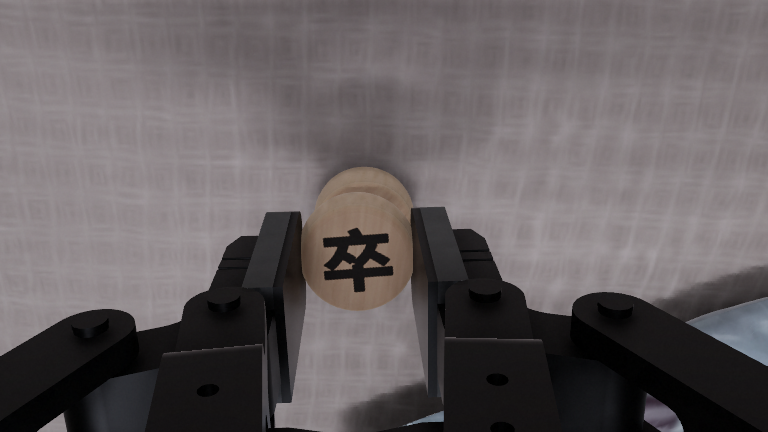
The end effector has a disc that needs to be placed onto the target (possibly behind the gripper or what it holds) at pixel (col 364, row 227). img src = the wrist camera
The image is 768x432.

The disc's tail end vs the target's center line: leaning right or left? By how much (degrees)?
right, 1°
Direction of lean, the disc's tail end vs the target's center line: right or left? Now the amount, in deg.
right, 1°
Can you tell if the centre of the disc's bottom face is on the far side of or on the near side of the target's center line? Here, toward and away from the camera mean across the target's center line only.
near side
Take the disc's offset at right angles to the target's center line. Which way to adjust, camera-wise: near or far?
Far.
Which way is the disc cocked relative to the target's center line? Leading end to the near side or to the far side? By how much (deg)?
far side, 10°
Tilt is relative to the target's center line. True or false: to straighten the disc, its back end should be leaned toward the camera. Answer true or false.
false
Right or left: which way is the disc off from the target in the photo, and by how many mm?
Left, 1 mm
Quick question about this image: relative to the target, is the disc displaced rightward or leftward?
It's displaced leftward.
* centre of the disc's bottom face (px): (357,242)
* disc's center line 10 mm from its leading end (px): (357,259)
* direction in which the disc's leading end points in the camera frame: [-0.03, -0.31, 0.95]
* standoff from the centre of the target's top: 19 mm
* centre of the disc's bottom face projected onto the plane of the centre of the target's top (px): (358,202)
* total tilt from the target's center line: 10°
